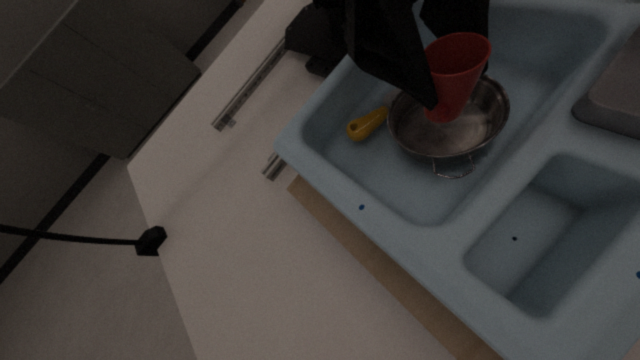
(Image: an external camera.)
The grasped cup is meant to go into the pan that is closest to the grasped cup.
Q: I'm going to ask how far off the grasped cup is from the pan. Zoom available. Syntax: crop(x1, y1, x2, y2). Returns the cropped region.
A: crop(270, 0, 520, 250)
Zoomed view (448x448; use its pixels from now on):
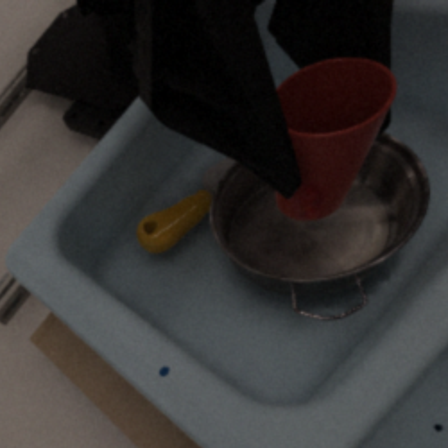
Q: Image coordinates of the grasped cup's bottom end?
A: (309, 197)
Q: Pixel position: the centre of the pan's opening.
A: (307, 198)
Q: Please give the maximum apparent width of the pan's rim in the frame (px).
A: 212
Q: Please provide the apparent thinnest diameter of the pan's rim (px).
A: 148
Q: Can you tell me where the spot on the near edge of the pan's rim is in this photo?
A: (294, 278)
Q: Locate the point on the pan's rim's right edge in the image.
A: (423, 196)
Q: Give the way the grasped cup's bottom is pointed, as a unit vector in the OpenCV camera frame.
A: [0.37, 0.40, 0.84]
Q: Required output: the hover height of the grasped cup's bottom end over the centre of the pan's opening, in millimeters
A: 2.9
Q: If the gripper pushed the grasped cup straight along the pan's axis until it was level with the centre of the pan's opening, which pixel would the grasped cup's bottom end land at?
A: (308, 200)
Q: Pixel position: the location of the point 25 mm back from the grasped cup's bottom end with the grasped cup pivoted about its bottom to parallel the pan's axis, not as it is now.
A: (314, 163)
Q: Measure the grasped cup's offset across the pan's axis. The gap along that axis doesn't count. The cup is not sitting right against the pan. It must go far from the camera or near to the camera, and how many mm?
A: Far from the camera, by 1.7 mm.
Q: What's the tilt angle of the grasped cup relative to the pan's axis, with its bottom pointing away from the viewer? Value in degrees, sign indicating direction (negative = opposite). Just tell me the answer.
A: -3
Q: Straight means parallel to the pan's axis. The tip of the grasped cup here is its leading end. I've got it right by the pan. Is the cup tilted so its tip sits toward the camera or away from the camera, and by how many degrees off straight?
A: Tip toward the camera, 3°
